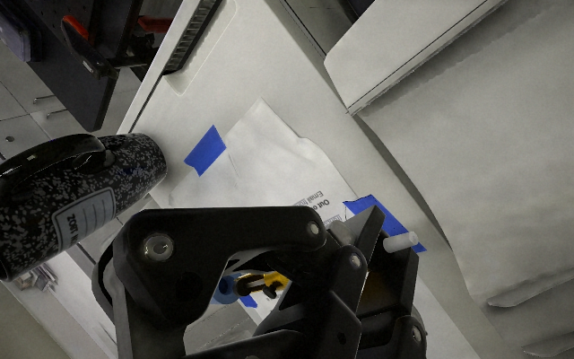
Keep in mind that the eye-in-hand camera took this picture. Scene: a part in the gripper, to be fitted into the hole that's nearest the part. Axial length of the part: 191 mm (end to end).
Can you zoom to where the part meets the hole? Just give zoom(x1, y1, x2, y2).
zoom(190, 240, 290, 340)
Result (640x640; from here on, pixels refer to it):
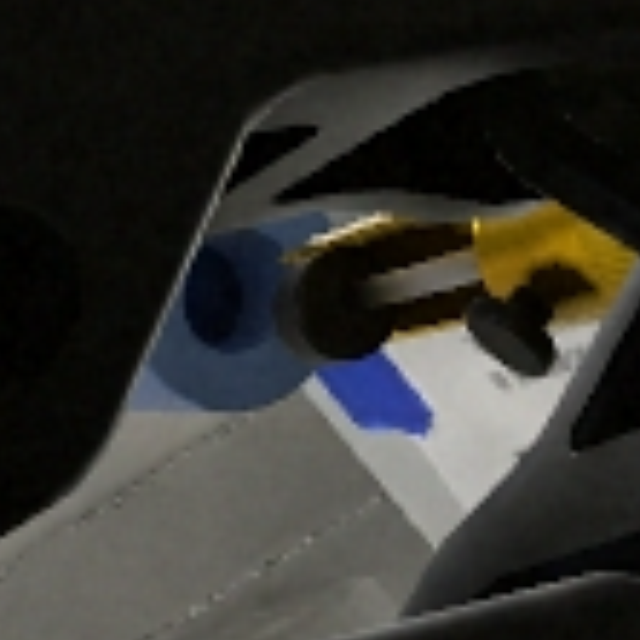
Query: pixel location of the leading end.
(325, 302)
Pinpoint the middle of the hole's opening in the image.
(241, 289)
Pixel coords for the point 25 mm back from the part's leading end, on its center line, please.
(395, 282)
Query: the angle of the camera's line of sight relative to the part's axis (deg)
21.6
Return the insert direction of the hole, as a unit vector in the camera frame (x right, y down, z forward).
[-0.48, 0.34, 0.81]
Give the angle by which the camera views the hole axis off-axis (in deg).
17.9
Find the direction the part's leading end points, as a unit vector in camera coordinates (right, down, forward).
[-0.49, 0.39, 0.78]
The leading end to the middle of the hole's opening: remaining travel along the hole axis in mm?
Unclear from this far: probably 20 to 53 mm. A closer look would settle it.
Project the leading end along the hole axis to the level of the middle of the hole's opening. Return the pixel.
(245, 312)
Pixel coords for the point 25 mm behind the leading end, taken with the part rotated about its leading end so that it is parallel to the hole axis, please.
(392, 293)
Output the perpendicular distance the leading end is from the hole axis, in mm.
4
